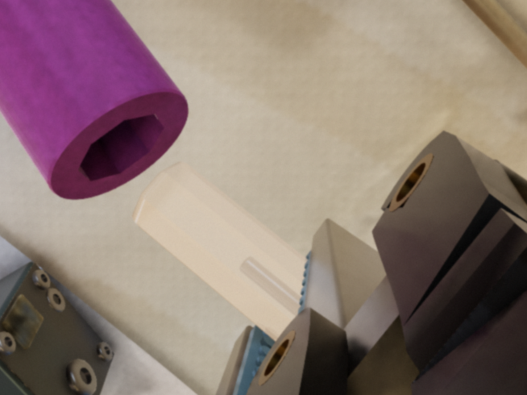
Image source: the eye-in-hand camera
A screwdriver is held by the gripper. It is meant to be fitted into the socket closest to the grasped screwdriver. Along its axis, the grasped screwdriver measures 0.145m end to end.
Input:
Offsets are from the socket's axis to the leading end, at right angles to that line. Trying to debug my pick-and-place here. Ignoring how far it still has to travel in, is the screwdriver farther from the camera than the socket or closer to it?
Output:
Farther

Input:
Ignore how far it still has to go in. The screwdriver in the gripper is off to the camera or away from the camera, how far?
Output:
Away from the camera, 10.4 mm.

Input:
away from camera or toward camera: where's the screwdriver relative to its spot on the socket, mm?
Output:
away from camera, 10.4 mm

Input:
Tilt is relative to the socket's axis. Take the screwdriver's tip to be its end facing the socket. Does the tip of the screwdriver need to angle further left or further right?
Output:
Further right

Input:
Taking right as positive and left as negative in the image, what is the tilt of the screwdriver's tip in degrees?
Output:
-14.5°

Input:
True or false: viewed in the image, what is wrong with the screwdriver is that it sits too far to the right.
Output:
True
